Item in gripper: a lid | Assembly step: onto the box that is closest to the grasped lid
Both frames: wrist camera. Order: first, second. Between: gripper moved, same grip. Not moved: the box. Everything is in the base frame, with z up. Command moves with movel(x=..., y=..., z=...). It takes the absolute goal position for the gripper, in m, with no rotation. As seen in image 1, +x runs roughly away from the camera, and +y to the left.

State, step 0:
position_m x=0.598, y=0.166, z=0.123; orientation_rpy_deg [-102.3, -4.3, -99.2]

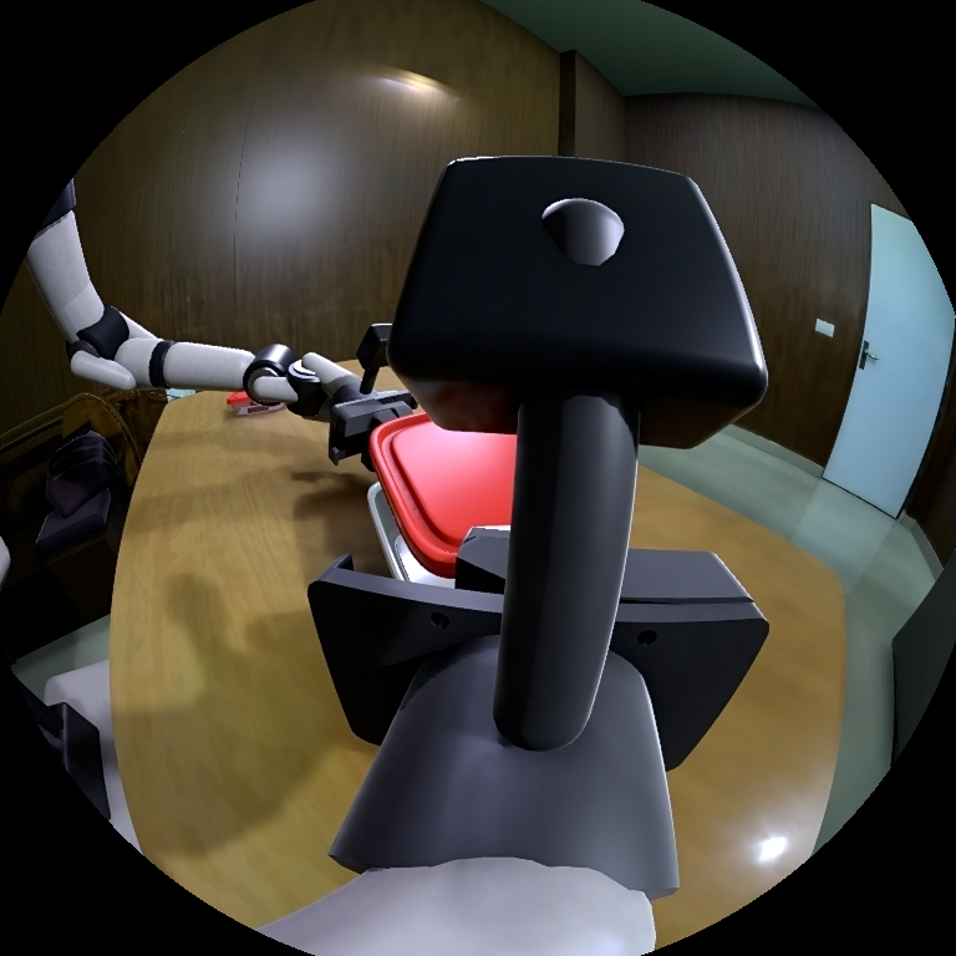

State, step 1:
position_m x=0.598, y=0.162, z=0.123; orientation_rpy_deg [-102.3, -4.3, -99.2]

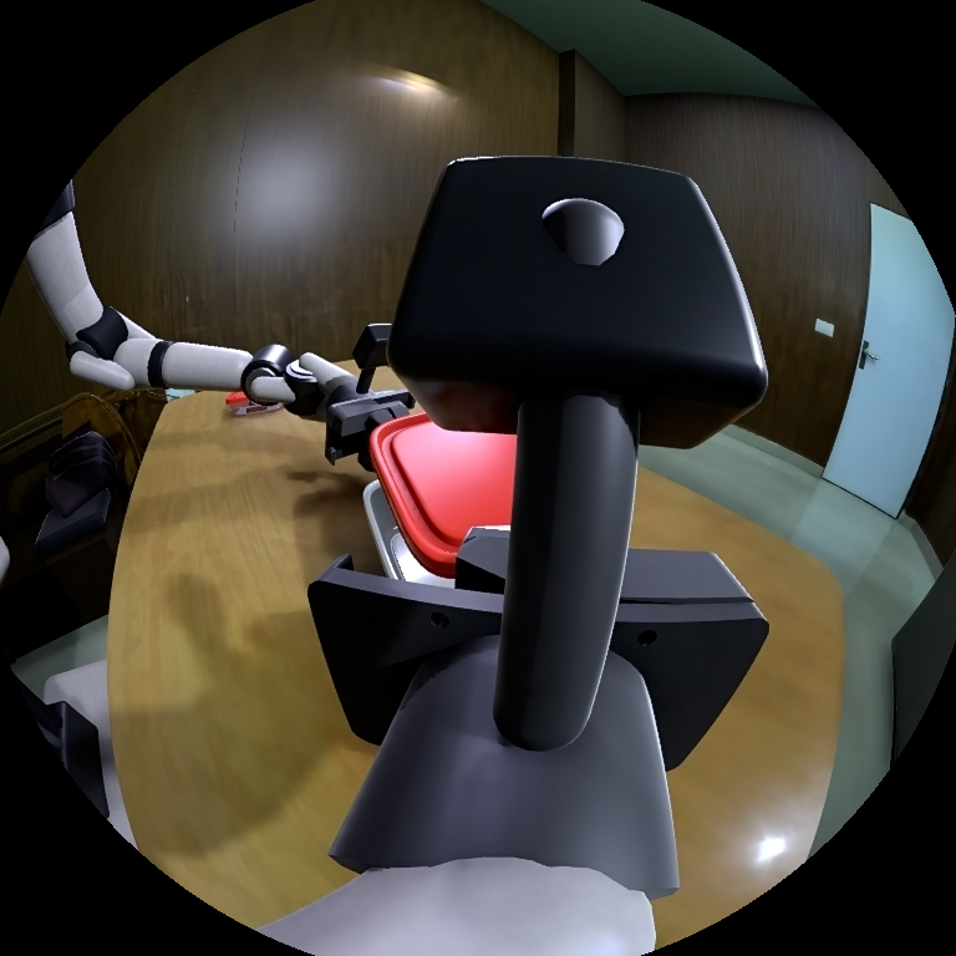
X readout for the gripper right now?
0.598

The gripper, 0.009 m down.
movel(x=0.598, y=0.162, z=0.114)

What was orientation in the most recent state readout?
[-102.3, -4.3, -99.2]

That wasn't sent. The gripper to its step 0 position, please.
movel(x=0.598, y=0.166, z=0.123)
